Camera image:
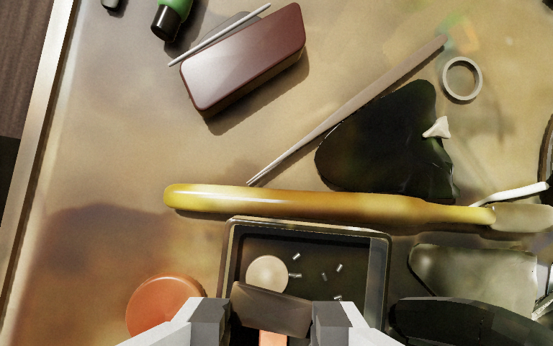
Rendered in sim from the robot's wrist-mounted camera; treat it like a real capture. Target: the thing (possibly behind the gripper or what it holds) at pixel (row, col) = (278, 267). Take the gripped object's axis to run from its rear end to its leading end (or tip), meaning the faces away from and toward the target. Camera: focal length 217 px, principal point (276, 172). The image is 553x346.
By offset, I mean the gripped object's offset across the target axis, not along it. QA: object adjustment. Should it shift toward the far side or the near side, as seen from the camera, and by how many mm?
Near side, 2 mm
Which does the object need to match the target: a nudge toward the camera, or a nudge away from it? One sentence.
It needs a nudge toward the camera.
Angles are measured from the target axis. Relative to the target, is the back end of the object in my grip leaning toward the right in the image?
No
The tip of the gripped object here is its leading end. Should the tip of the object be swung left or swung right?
It should be swung left.
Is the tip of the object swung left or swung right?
It's swung right.
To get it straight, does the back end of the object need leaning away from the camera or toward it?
Toward the camera
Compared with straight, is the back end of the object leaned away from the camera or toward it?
Away from the camera
